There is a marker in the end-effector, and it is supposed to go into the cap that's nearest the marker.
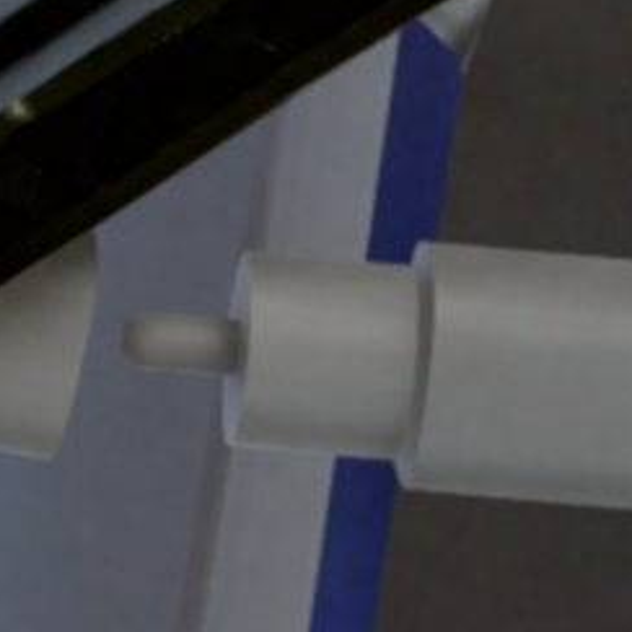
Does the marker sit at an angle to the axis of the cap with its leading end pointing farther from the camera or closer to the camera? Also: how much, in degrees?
farther, 5 degrees
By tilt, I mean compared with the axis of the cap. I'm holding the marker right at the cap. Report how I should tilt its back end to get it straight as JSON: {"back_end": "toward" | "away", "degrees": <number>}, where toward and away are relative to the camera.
{"back_end": "away", "degrees": 5}
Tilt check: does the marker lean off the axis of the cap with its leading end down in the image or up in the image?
down
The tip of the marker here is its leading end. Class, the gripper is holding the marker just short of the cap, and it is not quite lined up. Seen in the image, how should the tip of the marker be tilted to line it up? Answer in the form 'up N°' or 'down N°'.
up 5°
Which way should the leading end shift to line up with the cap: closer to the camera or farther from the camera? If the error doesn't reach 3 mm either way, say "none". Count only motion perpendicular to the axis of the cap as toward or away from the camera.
none
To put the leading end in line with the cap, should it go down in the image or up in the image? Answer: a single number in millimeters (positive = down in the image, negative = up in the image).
0
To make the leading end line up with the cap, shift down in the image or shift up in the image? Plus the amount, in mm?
0 mm
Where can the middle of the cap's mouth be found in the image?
(65, 336)
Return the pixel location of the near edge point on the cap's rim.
(84, 339)
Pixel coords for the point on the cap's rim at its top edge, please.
(83, 232)
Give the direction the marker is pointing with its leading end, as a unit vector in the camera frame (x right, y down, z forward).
[-1.00, -0.09, -0.03]
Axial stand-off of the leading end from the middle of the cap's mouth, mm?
3 mm
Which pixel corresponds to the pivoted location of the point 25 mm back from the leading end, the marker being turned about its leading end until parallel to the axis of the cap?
(574, 420)
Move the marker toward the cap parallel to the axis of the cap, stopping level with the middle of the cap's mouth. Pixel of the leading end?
(66, 328)
